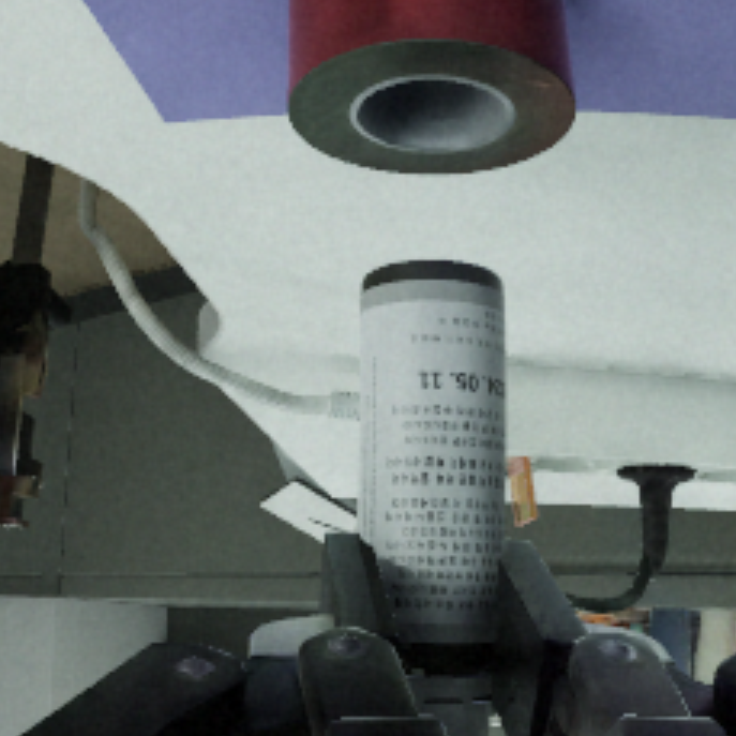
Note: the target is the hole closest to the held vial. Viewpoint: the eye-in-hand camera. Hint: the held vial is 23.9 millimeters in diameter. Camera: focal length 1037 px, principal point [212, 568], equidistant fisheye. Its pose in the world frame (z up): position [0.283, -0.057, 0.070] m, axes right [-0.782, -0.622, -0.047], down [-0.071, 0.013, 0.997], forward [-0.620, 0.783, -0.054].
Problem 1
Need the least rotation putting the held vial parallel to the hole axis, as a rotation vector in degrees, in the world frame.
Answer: [2, 3, 0]
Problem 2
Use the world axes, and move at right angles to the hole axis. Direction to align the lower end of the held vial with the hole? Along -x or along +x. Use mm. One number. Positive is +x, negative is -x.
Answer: -4.0
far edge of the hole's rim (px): [433, 149]
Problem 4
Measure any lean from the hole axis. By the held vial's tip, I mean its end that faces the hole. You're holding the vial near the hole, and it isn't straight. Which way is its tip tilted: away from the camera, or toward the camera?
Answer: toward
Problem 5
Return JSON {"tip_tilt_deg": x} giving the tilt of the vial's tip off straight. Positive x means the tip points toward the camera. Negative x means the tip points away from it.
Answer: {"tip_tilt_deg": 4}
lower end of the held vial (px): [432, 276]
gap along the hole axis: 32.7 mm
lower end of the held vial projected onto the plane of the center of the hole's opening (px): [429, 104]
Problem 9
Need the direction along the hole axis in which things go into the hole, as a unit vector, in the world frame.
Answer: [0.00, 0.00, -1.00]
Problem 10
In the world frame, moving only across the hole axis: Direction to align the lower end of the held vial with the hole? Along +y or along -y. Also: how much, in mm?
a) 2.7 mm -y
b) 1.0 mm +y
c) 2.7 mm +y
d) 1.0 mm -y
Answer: c
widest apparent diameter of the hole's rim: 149 px
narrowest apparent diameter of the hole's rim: 69 px
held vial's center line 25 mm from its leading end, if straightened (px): [431, 424]
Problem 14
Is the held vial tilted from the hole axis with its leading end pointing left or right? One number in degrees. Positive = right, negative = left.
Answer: 0
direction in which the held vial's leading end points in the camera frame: [0.03, -1.00, -0.01]
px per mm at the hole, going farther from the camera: 2.6
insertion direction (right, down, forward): [0.05, -1.00, 0.05]
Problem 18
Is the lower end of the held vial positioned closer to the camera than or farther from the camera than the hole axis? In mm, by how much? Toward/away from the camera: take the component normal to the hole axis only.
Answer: 4.8 mm closer
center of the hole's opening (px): [432, 116]
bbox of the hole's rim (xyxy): [357, 79, 506, 149]
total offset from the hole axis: 4.8 mm
